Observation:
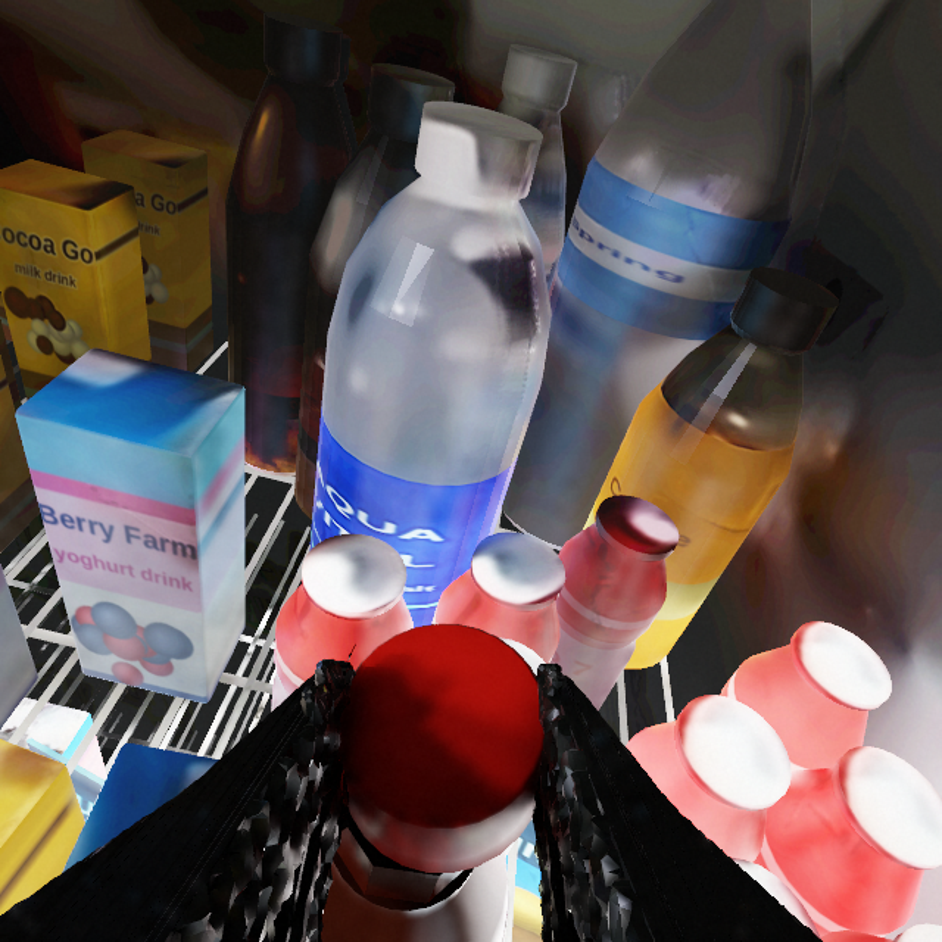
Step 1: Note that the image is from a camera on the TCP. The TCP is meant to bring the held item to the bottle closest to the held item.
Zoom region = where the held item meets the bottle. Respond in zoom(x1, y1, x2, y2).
zoom(250, 540, 640, 930)
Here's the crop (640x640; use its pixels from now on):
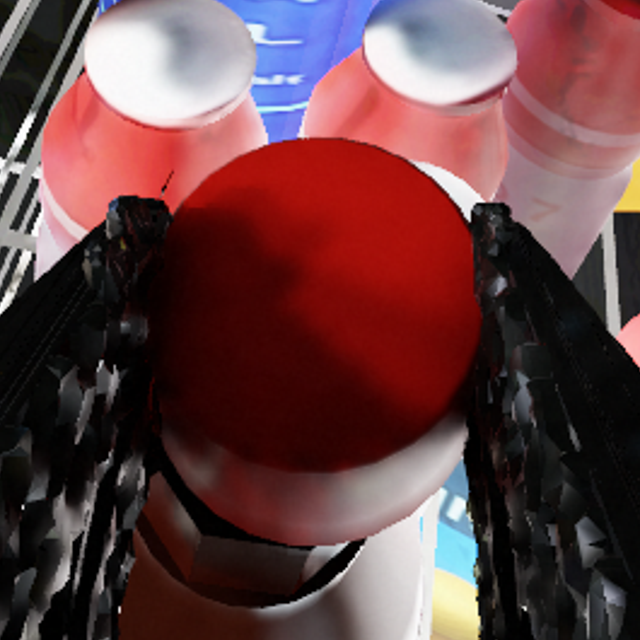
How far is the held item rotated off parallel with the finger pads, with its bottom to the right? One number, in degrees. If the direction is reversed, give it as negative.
0
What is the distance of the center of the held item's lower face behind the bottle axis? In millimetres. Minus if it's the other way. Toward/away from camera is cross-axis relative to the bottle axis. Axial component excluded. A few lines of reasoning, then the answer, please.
Bottom at (317, 358), bottle at (272, 405)
Gap along the axis ≈ 5.2 mm
Pushed straight on, it lands at (307, 385)
Its miss has a component of 32.8 px away from the viewer
Scale that way ≈ 10.29 px/mm
Offset = 32.8 / 10.29 = 3.2 mm
Final answer: 3.2
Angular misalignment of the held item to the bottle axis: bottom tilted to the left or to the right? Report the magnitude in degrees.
Right, 8°
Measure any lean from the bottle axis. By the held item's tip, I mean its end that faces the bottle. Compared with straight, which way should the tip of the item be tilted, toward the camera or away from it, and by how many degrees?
Toward the camera, 9°
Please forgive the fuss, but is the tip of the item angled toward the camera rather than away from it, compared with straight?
No
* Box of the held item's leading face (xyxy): [150, 207, 483, 545]
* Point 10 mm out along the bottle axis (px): (290, 353)
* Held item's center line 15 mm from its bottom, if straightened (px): (350, 271)
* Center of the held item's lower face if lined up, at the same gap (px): (281, 379)
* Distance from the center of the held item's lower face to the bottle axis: 4.0 mm
